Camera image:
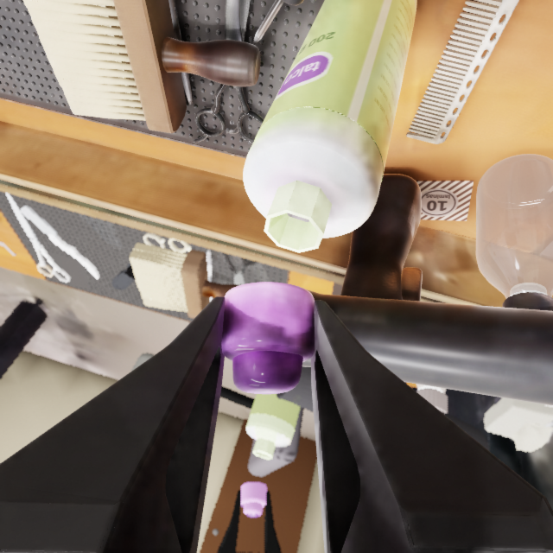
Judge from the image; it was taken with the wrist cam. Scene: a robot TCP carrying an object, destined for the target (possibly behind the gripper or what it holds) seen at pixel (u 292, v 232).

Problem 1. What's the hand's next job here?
Tilt the object's back end 17° to the left and 9° nearer to the camera, pivoting on its leading end. Shift the object 4.4 mm further from the camera. Then guide it straight on.
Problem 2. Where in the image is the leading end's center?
(269, 297)
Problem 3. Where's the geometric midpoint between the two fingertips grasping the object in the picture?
(269, 314)
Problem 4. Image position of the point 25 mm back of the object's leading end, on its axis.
(267, 381)
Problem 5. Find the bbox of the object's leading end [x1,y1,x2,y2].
[223, 280, 314, 311]
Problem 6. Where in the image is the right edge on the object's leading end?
(313, 300)
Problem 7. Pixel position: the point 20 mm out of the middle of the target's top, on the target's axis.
(277, 277)
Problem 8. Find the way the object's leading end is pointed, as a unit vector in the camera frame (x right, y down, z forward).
[0.01, -0.92, 0.39]
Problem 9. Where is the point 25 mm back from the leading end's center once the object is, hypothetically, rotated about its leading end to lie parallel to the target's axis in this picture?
(242, 373)
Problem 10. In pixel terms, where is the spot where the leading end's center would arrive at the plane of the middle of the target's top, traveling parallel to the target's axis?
(294, 224)
